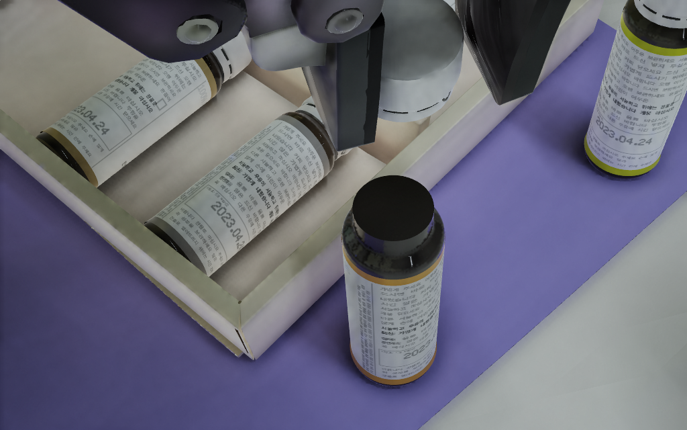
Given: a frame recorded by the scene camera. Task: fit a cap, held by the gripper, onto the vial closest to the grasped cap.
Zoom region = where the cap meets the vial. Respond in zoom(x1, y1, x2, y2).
zoom(290, 0, 640, 350)
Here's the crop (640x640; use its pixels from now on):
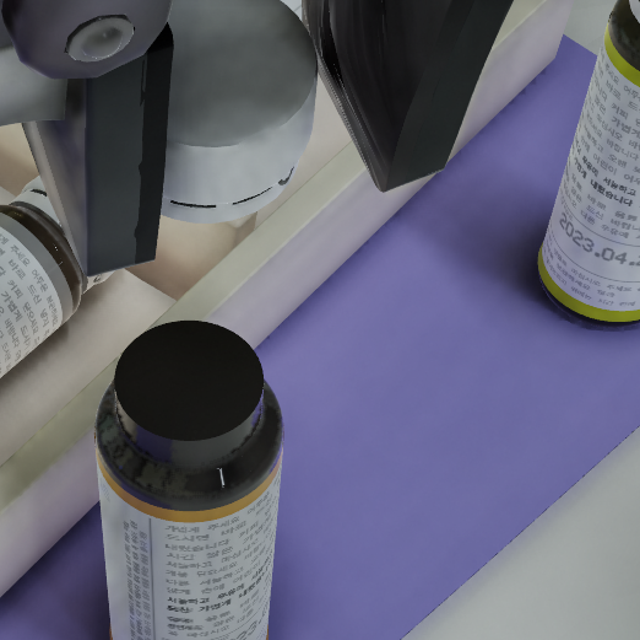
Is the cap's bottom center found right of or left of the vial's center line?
Right
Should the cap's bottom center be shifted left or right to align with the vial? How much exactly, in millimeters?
Left, 1.3 mm
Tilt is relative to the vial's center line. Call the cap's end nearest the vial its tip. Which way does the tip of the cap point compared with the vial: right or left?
Left
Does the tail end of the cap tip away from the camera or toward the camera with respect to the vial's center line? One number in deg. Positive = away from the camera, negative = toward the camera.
-8
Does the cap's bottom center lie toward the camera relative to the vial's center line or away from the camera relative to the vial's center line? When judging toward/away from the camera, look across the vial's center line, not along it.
Away
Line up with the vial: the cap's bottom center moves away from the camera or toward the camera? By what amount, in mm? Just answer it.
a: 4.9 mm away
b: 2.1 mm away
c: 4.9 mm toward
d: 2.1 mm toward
c
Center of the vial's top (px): (188, 378)
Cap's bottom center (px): (203, 141)
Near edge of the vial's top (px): (188, 441)
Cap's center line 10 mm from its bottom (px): (207, 81)
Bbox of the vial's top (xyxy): [114, 319, 263, 440]
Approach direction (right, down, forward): [0.04, 0.58, 0.81]
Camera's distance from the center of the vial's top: 19.1 cm
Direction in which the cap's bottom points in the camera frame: [0.02, 0.46, 0.89]
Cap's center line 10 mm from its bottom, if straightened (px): (204, 70)
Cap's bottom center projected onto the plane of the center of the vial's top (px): (199, 346)
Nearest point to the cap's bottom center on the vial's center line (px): (190, 175)
